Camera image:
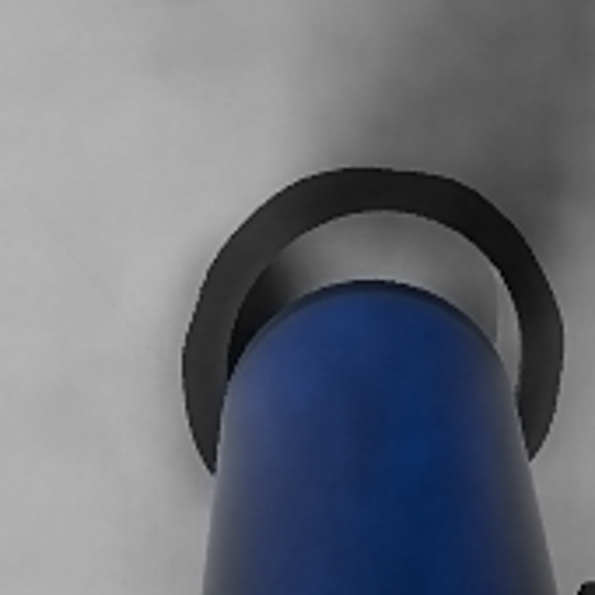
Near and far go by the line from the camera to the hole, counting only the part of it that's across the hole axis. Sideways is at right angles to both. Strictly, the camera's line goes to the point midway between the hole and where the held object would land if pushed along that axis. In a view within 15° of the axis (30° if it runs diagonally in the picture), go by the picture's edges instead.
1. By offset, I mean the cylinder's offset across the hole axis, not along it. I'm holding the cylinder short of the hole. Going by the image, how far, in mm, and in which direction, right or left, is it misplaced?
1.6 mm, left
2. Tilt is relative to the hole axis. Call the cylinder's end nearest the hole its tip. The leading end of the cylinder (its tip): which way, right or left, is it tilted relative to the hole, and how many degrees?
Right, 7°
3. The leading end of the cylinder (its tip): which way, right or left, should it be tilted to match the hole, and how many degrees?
Left, 7°
